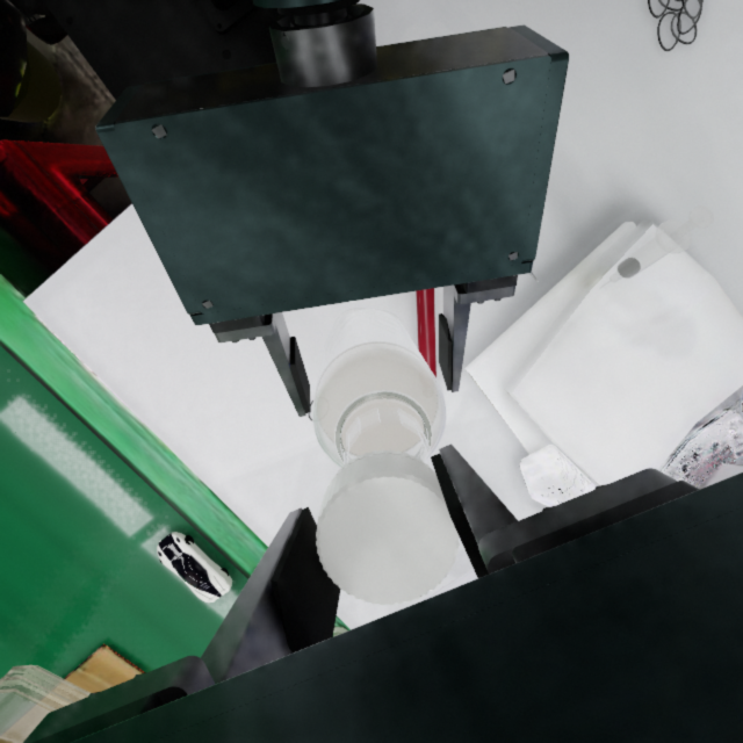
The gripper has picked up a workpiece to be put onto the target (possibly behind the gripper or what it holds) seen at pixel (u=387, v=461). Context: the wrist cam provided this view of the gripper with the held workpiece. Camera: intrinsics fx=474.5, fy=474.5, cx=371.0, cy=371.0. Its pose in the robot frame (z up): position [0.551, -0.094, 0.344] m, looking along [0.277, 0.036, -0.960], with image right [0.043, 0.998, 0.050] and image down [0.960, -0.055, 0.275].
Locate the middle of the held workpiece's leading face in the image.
[385, 510]
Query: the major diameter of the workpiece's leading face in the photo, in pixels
127
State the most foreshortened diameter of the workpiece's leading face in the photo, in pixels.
118
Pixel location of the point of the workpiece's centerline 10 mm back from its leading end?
[386, 526]
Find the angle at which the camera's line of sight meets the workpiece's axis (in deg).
25.7
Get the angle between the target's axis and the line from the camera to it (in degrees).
27.2
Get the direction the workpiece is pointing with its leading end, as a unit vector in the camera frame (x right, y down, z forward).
[0.00, -0.16, 0.99]
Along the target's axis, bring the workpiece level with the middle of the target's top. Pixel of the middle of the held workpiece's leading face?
[378, 459]
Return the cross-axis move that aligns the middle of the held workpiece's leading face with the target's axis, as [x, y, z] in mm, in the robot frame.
[1.2, 3.4, 0.0]
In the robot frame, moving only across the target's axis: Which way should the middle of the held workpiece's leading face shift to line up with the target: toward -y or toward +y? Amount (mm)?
3.4 mm +y
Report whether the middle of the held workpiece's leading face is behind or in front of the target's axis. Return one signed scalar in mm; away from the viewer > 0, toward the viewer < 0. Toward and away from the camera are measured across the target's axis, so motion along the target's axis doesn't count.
-1.6
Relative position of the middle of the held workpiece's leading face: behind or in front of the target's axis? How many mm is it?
1.6 mm in front
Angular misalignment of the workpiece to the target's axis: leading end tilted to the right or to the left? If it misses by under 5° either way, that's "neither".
neither
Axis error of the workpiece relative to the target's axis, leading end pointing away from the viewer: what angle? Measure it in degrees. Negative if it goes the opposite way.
7.0
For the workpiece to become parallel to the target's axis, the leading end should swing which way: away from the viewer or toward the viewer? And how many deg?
7.0° toward
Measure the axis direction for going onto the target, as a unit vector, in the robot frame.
[0.00, 0.00, -1.00]
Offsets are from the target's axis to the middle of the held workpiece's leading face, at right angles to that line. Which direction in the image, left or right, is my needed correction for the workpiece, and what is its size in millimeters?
Right, 3.3 mm
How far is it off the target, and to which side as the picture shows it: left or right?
3.3 mm to the left
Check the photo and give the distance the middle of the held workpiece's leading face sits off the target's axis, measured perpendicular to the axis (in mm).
3.7
